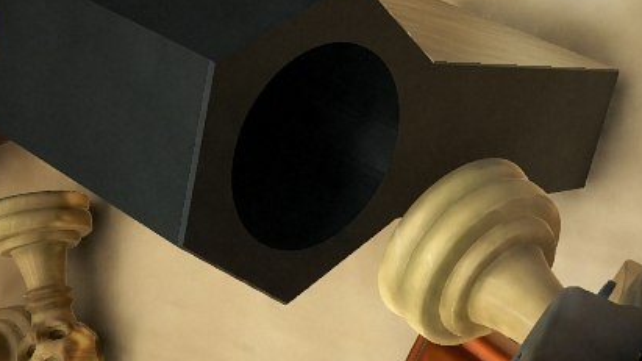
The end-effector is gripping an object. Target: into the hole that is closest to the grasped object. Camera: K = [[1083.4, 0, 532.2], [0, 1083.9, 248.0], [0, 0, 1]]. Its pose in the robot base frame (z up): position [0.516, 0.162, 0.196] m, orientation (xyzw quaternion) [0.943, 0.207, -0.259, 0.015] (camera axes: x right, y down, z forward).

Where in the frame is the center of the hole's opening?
(321, 149)

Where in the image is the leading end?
(454, 237)

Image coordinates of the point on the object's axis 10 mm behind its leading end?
(497, 275)

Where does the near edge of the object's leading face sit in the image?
(403, 211)

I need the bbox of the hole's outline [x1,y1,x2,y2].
[231, 42, 399, 250]

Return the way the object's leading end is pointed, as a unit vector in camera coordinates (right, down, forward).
[-0.66, -0.57, 0.49]

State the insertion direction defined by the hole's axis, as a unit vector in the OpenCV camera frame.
[-0.78, -0.40, 0.48]

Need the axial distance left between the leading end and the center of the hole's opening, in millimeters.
14.7 mm

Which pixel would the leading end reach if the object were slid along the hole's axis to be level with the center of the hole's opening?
(384, 200)

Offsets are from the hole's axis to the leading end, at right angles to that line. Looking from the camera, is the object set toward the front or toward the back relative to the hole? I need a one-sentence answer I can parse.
It is set toward the back.

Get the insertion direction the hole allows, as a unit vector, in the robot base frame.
[-1.00, 0.00, 0.00]

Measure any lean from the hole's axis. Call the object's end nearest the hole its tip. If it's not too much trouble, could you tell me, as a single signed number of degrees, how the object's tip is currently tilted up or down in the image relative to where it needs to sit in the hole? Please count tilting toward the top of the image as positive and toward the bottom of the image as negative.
+11.7°

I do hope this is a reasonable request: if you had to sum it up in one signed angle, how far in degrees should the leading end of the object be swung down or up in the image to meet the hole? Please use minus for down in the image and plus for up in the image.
-11.7°

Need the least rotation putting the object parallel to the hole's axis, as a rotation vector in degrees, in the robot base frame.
[0, 3, 11]

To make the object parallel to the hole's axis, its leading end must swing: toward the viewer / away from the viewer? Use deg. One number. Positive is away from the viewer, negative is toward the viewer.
-0.8

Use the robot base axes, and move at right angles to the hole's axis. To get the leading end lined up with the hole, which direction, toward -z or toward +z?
+z

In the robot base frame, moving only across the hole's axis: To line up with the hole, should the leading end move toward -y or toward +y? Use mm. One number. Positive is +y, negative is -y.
5.7

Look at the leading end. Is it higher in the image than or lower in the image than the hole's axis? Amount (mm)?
Lower, 2.4 mm

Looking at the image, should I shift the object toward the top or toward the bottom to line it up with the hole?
Shift it toward the top of the image.
